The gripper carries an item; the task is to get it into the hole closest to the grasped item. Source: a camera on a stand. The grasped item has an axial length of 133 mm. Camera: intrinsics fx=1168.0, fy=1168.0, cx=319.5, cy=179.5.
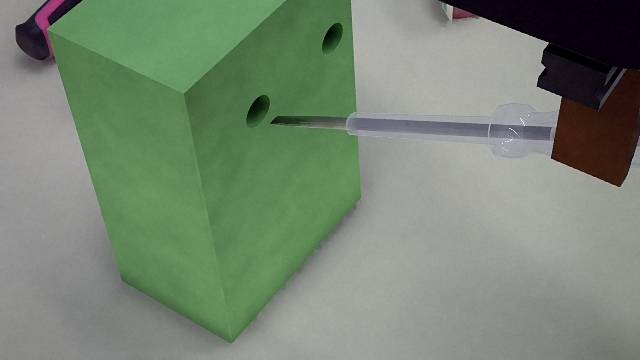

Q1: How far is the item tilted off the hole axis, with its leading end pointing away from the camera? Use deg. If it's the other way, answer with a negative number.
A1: 15
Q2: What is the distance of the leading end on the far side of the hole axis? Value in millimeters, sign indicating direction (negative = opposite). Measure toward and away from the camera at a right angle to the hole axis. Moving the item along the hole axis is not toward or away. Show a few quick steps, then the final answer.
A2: Leading end at (274, 119), hole at (258, 111)
Gap along the axis ≈ 4.8 mm
Pushed straight in, it lands at (257, 112)
Its miss has a component of 0.2 px closer to the camera
Scale that way ≈ 2.13 px/mm
Offset = 0.2 / 2.13 = 0.1 mm
So: -0.1
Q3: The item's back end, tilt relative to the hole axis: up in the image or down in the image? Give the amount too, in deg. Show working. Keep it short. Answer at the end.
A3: Leading end at (274, 119)
50 mm back along its center line: (458, 128)
If it were straight, that would be at (462, 206)
The difference has a component of 67.8 px up in the image
At about 4.82 px/mm, that's 67.8 / 4.82 = 14.1 mm
Its back end leans asin(14.1 / 50) = 16° that way, so its leading end points down in the image
So: up, 16°
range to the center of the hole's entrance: 27.2 cm
